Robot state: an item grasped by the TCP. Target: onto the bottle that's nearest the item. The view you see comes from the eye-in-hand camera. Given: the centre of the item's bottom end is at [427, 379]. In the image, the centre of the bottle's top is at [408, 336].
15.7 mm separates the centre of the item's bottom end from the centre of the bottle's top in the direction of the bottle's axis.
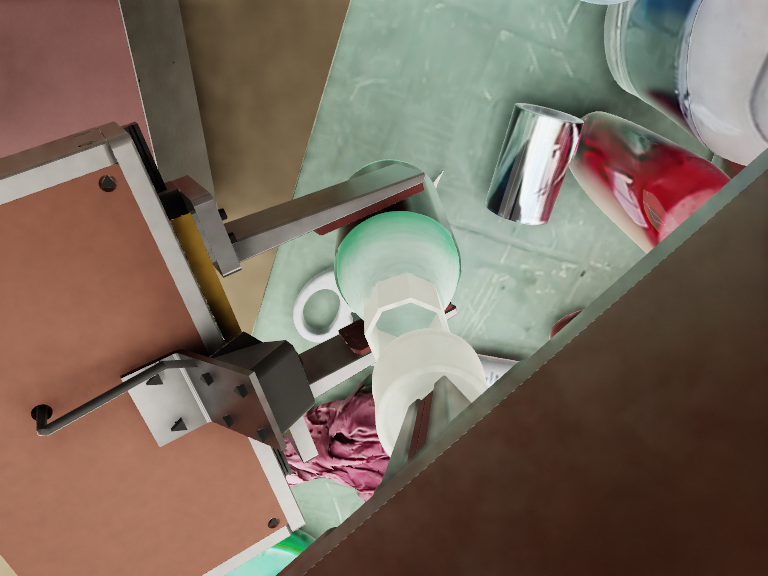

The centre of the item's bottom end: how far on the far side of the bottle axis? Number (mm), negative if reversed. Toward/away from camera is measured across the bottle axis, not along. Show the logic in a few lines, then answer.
Leading end at [427, 379], bottle at [408, 336]
Gap along the axis ≈ 15.7 mm
Pushed straight on, it lands at [421, 349]
Its miss has a component of 15.2 px farther from the camera
Scale that way ≈ 2.8 px/mm
Offset = 15.2 / 2.8 = 5.4 mm
Answer: 5.4
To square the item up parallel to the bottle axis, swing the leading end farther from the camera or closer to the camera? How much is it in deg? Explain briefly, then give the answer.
Leading end at [427, 379]
10 mm back along its center line: [430, 394]
If it were straight, that would be at [431, 402]
The difference has a component of 7.0 px closer to the camera
At about 3.02 px/mm, that's 7.0 / 3.02 = 2.3 mm
Its rear end leans asin(2.3 / 10) = 13° that way, so its leading end points farther from the camera
Answer: 13° closer
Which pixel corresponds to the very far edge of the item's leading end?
[435, 429]
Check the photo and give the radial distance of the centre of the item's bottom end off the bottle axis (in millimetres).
6.5
